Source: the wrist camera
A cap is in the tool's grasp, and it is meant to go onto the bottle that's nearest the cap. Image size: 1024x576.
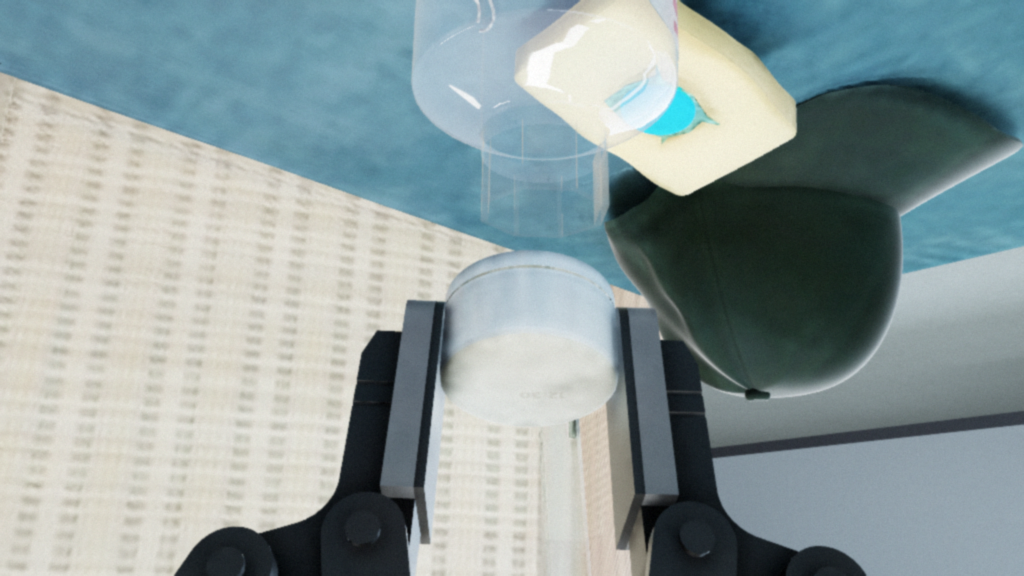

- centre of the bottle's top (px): [543, 213]
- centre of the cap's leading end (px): [529, 304]
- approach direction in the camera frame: [0.01, -0.95, 0.32]
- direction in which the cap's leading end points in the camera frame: [0.02, -0.79, 0.62]
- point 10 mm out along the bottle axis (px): [543, 261]
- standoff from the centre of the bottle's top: 19.8 mm
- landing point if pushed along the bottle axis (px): [530, 206]
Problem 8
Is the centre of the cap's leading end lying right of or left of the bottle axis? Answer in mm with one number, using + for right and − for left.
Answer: -2.6
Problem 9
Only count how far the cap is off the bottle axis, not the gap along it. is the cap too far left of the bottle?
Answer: yes
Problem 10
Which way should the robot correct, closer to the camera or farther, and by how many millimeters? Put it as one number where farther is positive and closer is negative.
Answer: +3.4 mm
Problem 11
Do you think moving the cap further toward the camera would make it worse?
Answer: Yes
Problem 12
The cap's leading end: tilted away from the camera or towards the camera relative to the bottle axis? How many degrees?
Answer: away, 19°
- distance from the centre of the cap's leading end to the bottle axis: 4.2 mm
